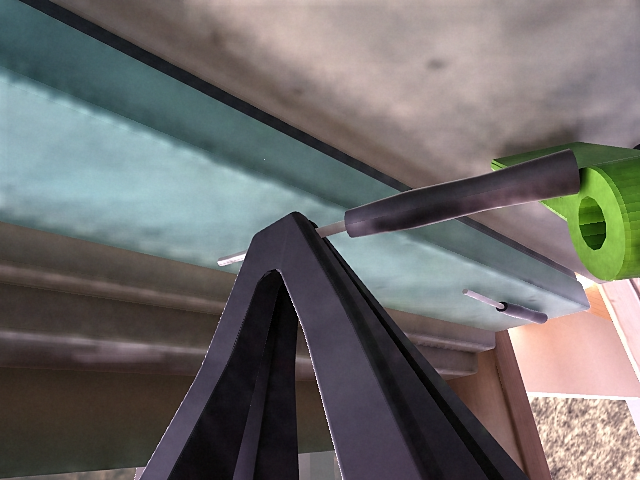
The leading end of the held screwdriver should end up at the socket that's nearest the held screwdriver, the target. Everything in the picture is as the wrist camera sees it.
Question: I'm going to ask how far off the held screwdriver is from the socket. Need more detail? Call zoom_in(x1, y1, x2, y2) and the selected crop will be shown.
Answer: zoom_in(340, 0, 640, 300)
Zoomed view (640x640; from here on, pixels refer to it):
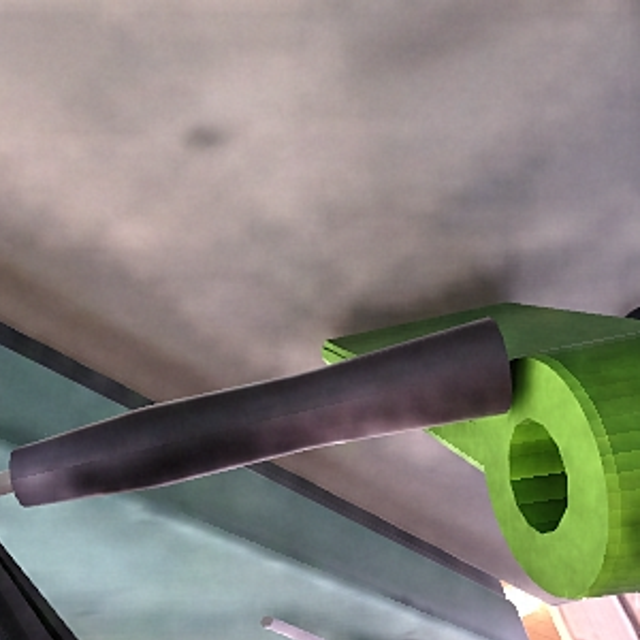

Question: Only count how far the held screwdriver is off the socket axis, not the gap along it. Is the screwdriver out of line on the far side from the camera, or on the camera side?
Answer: On the far side from the camera, 1.1 mm.

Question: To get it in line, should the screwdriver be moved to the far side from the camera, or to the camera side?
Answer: To the camera side, 1.1 mm.

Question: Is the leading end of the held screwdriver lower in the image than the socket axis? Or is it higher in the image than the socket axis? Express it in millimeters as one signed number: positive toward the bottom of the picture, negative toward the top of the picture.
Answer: -8.8

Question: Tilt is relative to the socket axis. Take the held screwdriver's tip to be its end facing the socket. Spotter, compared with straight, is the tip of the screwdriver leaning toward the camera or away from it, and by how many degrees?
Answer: Toward the camera, 10°

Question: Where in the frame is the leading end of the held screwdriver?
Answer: [497, 365]

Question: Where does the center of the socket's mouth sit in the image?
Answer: [536, 477]

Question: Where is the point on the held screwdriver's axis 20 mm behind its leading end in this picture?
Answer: [222, 421]

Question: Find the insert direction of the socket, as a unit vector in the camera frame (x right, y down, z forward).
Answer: [0.95, -0.17, -0.26]

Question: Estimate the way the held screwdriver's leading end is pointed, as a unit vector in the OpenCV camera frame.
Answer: [0.89, -0.16, -0.43]

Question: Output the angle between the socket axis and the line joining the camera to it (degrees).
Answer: 68

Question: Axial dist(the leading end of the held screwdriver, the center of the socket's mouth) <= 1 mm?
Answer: yes

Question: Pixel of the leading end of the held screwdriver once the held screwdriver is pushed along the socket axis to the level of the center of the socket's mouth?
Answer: [508, 363]
